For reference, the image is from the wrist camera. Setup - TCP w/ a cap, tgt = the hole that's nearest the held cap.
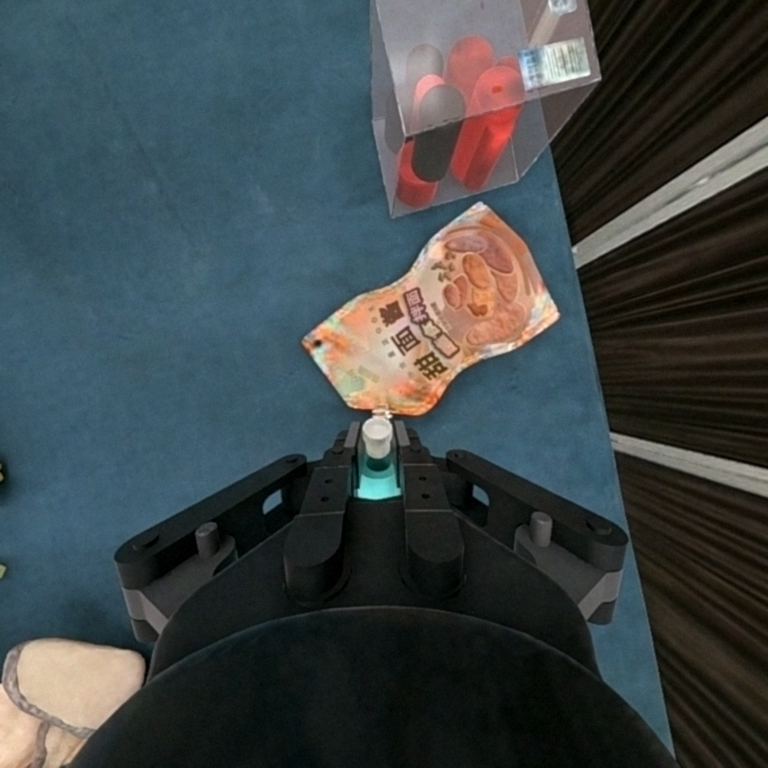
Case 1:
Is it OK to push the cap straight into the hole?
No. Swing the cap's back end 13° farther from the camera, pivoting on its leading end. Move the cap 3 mm closer to the camera. Then push it straight in.
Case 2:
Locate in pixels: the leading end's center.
(378, 448)
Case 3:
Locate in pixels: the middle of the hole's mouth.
(378, 462)
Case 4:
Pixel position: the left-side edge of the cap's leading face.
(366, 449)
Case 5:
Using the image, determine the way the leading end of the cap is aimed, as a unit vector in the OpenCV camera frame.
[0.01, 0.78, 0.62]
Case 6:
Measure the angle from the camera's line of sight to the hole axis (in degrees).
48
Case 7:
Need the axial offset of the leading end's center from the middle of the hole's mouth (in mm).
8
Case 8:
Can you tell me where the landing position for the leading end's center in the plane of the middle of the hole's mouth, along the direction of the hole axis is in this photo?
(378, 459)
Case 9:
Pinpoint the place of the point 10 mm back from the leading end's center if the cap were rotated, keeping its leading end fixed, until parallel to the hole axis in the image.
(377, 435)
